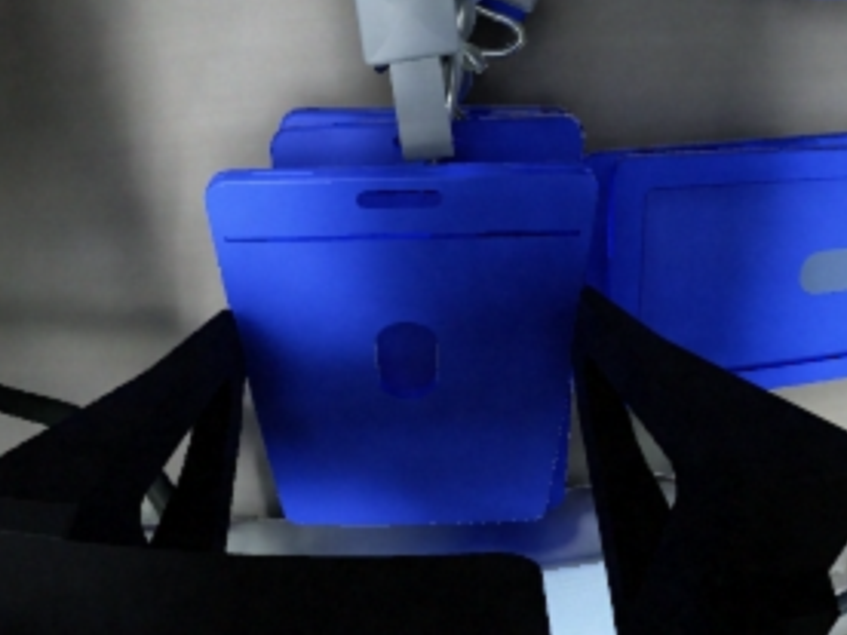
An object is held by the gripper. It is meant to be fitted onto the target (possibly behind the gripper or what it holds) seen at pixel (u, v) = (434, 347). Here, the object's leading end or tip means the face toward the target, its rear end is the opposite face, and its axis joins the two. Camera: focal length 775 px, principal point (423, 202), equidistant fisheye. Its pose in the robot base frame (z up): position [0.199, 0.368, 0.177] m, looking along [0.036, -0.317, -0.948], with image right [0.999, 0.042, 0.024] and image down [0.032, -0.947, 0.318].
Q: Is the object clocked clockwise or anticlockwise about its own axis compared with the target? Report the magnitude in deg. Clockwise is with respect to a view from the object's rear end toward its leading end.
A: clockwise, 1 degree
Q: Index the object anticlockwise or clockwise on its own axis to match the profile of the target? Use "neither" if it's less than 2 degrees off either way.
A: neither
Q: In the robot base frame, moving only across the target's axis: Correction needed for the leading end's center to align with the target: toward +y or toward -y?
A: -y
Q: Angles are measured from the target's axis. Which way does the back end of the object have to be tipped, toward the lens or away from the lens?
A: Toward the lens
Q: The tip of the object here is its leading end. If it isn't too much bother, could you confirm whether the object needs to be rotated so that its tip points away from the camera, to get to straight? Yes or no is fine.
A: Yes
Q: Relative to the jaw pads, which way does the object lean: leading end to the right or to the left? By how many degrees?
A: Hard to tell from this view: probably between 5 degrees left and 30 degrees right. A closer look or another angle would help.
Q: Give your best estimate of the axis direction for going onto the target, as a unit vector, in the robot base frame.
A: [0.00, 0.00, -1.00]
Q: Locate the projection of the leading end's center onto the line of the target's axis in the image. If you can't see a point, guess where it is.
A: (437, 389)
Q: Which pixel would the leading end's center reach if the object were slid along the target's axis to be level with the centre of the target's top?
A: (408, 337)
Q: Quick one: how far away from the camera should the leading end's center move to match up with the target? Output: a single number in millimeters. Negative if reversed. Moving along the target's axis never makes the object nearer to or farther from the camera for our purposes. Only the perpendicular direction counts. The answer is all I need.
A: 3
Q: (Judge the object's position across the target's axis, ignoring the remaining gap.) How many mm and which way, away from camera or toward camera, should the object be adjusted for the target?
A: 3 mm away from the camera.
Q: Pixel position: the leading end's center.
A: (408, 378)
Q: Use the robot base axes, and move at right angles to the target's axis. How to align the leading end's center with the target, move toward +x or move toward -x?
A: +x
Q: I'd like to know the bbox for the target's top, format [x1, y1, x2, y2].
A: [265, 114, 584, 522]
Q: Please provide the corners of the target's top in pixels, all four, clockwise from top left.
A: (265, 128), (584, 114), (565, 509), (315, 522)
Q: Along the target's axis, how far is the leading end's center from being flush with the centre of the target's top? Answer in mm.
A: 19 mm
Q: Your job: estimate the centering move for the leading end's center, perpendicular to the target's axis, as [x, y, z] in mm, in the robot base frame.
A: [6.4, -2.6, 0.0]
